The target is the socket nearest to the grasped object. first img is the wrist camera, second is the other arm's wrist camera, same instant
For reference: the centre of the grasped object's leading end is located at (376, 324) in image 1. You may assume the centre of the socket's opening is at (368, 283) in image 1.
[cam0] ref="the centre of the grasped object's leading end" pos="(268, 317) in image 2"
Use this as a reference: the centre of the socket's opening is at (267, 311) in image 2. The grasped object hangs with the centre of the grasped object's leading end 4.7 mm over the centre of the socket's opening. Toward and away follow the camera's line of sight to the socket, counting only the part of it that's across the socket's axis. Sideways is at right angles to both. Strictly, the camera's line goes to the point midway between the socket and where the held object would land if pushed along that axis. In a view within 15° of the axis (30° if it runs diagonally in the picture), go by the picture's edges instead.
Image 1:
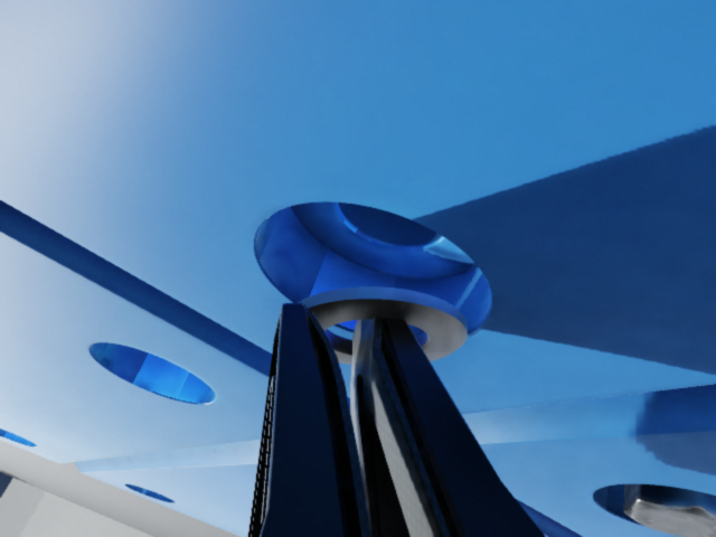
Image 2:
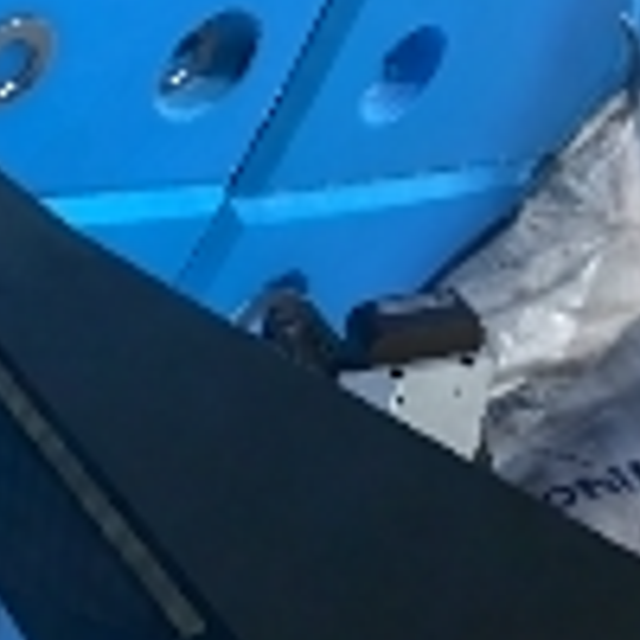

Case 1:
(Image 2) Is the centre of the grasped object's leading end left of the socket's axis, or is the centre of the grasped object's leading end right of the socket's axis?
Left
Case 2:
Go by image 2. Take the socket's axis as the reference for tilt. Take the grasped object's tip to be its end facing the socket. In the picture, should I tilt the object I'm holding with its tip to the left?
Yes
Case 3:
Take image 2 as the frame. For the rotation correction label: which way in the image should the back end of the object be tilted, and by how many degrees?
Right, 11°
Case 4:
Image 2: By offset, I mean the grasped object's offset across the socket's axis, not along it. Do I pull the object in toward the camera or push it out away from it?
Push it out away from the camera, 5.2 mm.
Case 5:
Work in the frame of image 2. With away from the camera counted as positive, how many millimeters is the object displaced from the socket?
-5.2 mm
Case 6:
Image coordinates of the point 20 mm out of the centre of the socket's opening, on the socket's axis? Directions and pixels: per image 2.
(296, 345)
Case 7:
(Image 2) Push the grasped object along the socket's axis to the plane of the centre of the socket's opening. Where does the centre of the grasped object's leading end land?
(261, 309)
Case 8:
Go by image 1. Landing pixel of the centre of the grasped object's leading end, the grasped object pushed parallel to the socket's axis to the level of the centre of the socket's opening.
(383, 300)
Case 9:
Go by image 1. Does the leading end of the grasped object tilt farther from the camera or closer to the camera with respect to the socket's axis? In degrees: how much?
Closer, 4°
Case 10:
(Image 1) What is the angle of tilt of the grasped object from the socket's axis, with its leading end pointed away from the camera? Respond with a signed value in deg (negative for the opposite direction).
-4
